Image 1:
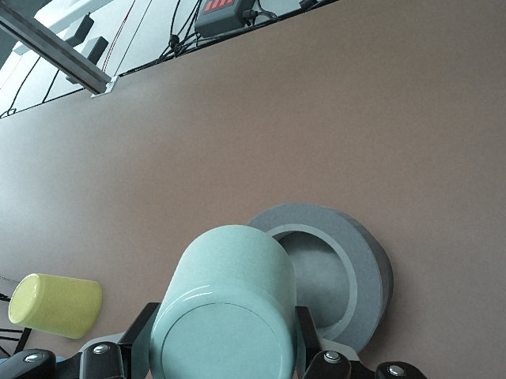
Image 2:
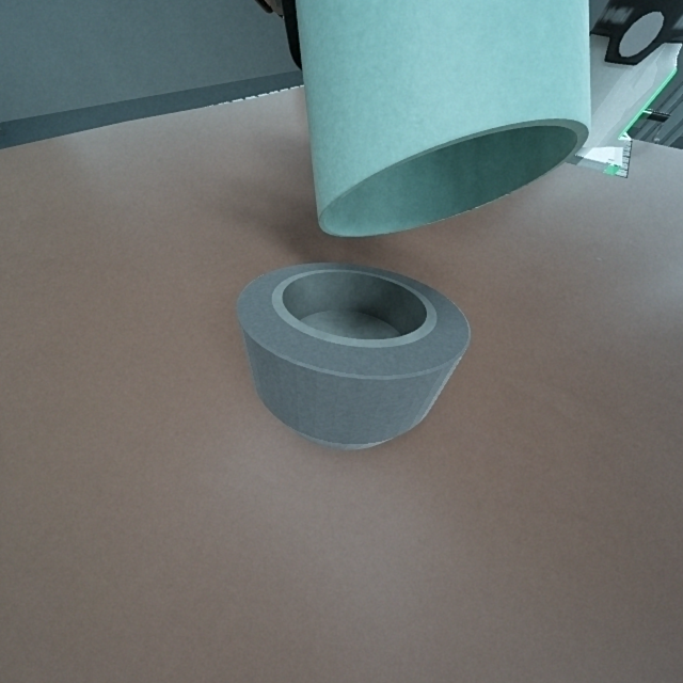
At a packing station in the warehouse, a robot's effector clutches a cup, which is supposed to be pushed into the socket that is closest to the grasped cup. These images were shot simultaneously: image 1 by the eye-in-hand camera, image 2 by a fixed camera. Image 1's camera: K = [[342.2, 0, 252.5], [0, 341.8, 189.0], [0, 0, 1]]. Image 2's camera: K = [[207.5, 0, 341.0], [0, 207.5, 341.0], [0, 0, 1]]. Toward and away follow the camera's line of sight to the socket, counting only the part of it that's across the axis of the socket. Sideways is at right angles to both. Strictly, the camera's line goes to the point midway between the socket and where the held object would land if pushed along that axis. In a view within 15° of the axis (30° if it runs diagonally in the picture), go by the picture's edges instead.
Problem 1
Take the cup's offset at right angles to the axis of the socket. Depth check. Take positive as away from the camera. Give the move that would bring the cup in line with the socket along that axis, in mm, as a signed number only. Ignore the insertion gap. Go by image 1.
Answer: -18.9
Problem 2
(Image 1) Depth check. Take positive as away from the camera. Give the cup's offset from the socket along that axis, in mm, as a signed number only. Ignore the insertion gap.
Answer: +18.9
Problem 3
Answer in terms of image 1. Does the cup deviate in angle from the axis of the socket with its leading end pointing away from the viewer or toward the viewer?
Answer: away
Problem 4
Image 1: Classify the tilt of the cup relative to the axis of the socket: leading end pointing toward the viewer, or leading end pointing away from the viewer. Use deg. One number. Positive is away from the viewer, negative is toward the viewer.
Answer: 19.8
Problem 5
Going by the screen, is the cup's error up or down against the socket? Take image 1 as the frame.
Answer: The error is up on the screen.
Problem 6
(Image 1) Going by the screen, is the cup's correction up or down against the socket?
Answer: The correction is down on the screen.
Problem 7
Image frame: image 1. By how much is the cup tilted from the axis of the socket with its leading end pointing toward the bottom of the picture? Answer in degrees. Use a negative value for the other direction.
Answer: -19.8
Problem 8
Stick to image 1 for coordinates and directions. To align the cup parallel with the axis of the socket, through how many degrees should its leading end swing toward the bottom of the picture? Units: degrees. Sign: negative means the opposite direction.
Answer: 19.8
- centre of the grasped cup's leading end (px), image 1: [235, 284]
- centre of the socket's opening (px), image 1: [295, 284]
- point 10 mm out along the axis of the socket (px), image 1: [290, 286]
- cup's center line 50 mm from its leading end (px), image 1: [228, 323]
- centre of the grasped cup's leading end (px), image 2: [424, 204]
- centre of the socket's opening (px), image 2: [355, 297]
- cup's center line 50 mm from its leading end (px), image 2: [409, 8]
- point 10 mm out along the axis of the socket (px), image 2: [357, 278]
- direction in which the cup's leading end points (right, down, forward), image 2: [0.18, 0.95, 0.25]
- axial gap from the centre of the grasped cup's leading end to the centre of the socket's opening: 44.0 mm
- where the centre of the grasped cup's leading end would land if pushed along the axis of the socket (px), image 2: [392, 315]
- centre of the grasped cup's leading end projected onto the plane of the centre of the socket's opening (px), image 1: [265, 274]
